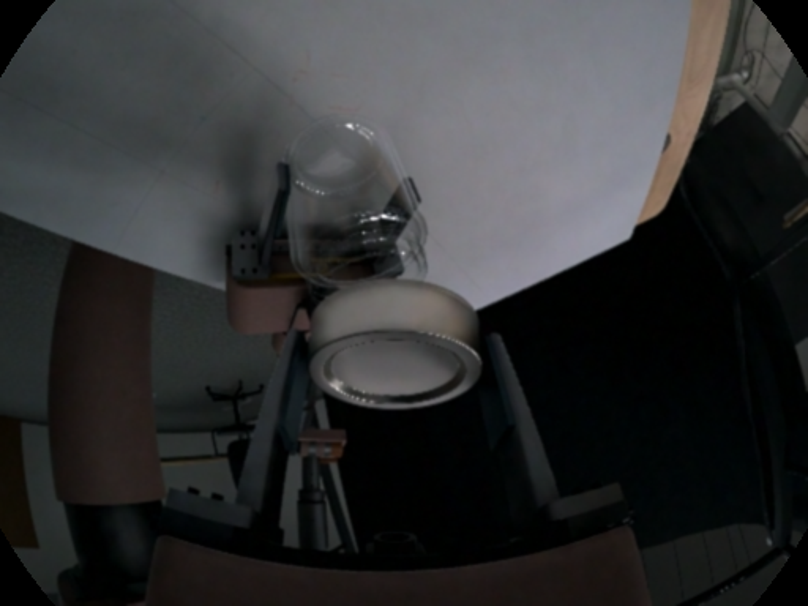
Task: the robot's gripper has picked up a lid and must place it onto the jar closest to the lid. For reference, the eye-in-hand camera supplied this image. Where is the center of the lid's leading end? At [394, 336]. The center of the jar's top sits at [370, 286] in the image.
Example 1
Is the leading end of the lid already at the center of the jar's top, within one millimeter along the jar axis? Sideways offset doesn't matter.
No
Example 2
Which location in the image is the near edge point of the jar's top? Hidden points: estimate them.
[361, 255]
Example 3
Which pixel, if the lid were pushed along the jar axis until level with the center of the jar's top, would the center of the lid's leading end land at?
[377, 273]
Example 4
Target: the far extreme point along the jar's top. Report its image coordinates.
[377, 308]
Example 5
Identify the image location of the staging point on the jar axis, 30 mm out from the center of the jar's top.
[385, 342]
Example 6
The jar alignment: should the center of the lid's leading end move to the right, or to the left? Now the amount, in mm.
5 mm left
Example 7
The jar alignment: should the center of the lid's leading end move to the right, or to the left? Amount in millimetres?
5 mm left
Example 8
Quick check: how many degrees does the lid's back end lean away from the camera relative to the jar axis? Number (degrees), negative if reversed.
-18
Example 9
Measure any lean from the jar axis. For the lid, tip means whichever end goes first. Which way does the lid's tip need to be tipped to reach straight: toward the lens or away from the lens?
Toward the lens, by 18°.
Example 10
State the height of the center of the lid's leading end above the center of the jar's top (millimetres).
32
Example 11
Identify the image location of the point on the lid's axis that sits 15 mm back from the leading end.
[394, 366]
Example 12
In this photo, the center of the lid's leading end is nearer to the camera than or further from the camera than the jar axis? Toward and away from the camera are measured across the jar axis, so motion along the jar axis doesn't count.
Nearer
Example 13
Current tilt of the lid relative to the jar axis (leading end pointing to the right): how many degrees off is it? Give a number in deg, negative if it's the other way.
13
